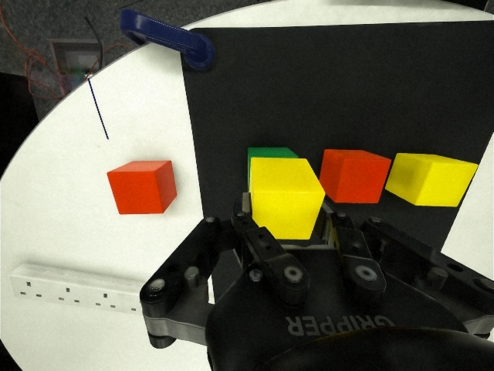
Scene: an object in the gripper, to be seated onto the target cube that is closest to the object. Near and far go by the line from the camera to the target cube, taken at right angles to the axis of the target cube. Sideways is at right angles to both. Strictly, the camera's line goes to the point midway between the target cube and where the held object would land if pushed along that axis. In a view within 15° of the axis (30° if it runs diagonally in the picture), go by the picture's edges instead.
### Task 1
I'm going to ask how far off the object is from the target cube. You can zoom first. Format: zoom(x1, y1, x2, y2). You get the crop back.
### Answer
zoom(220, 120, 340, 240)
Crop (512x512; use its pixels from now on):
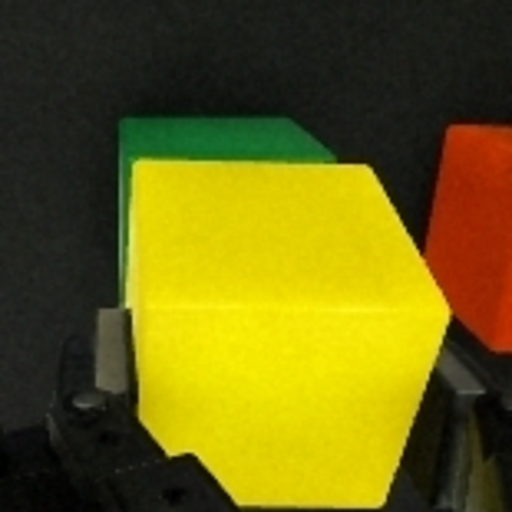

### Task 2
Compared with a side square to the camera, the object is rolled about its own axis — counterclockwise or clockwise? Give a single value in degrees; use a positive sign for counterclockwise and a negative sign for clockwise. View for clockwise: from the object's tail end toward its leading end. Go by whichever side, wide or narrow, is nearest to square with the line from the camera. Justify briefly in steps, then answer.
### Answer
Across its leading end, its midline runs from (127, 255) to (347, 259)
Square to the camera, that would run from (131, 282) to (349, 231)
So it's rolled about 18° clockwise
Answer: -18

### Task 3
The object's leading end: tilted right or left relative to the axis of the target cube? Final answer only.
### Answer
right

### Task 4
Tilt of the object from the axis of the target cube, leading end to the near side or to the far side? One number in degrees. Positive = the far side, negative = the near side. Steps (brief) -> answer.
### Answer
Leading end at (238, 257)
30 mm back along its center line: (259, 345)
If it were straight, that would be at (264, 312)
The difference has a component of 30.4 px to the far side
At about 4.65 px/mm, that's 30.4 / 4.65 = 6.5 mm
Its tail end leans asin(6.5 / 30) = 13° that way, so its leading end points to the near side
Answer: -13

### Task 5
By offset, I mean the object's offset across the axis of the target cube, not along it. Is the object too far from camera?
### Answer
No

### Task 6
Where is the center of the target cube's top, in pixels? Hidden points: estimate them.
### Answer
(225, 255)

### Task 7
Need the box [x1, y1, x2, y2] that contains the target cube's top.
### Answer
[122, 154, 339, 348]

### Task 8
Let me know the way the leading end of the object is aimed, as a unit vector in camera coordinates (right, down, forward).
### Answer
[-0.01, -0.59, 0.81]

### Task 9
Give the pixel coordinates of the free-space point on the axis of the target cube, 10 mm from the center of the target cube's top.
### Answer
(232, 270)

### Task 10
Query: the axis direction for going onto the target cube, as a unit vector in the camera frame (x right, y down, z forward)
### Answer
[-0.02, -0.37, 0.93]

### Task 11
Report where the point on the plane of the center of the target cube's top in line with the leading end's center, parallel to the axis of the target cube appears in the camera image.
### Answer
(228, 238)
